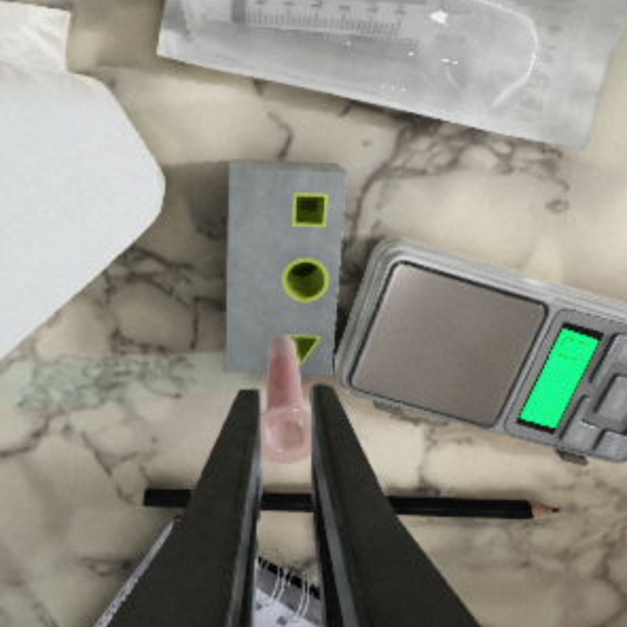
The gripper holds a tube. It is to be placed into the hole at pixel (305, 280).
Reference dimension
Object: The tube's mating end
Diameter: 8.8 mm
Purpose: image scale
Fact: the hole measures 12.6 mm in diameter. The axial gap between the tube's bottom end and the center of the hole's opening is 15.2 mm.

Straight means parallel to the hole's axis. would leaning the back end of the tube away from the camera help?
no

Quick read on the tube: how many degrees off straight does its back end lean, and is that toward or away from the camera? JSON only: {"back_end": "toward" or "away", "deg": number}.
{"back_end": "away", "deg": 4}

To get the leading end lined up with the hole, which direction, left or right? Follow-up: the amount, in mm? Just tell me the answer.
Right, 9.4 mm

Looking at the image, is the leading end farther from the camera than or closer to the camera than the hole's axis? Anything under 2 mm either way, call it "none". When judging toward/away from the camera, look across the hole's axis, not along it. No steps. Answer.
Farther
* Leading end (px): (282, 346)
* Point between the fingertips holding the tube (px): (285, 403)
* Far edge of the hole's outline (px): (307, 298)
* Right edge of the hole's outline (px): (324, 278)
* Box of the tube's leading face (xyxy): [269, 334, 295, 357]
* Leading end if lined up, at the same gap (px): (309, 301)
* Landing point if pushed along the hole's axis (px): (281, 321)
